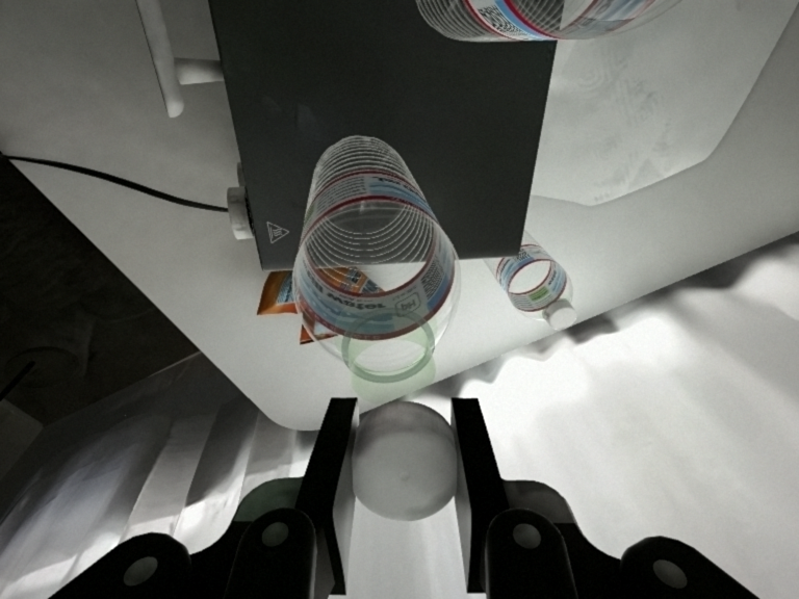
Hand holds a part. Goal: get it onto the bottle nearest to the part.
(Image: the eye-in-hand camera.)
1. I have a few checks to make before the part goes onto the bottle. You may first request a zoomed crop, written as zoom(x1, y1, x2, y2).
zoom(190, 260, 520, 590)
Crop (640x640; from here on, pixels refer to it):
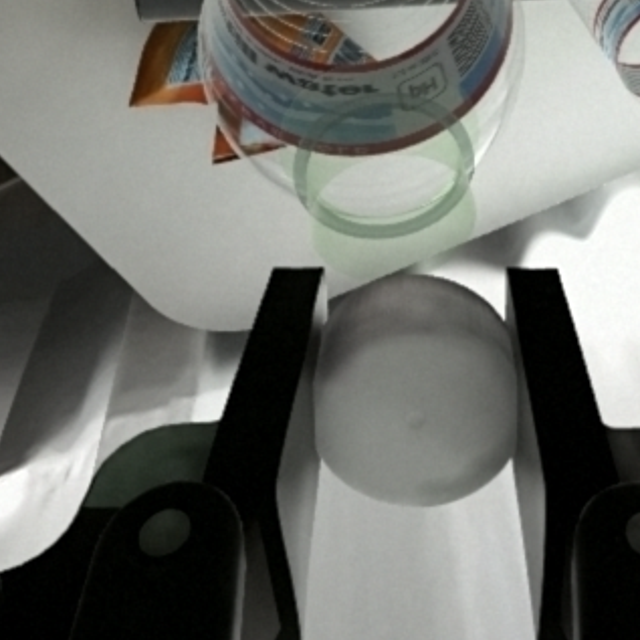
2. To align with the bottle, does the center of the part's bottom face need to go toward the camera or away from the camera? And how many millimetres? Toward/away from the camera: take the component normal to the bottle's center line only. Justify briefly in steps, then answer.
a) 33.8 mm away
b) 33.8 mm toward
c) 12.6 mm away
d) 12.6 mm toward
Leading end at (415, 365), bottle at (385, 173)
Gap along the axis ≈ 25.6 mm
Pushed straight on, it lands at (394, 233)
Its miss has a component of 60.4 px away from the camera
Scale that way ≈ 4.78 px/mm
Offset = 60.4 / 4.78 = 12.6 mm
Final answer: d
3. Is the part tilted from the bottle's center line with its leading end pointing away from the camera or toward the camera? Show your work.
If it were straight, the part would be seen about 53° from end-on
It's seen about 34° from end-on
Its back end leans 53 - 34 = 19° toward the camera, so its leading end points away from the camera
Final answer: away
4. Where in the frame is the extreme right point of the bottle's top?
(475, 158)
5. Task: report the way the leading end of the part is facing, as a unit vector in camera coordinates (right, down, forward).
[0.02, -0.24, 0.97]
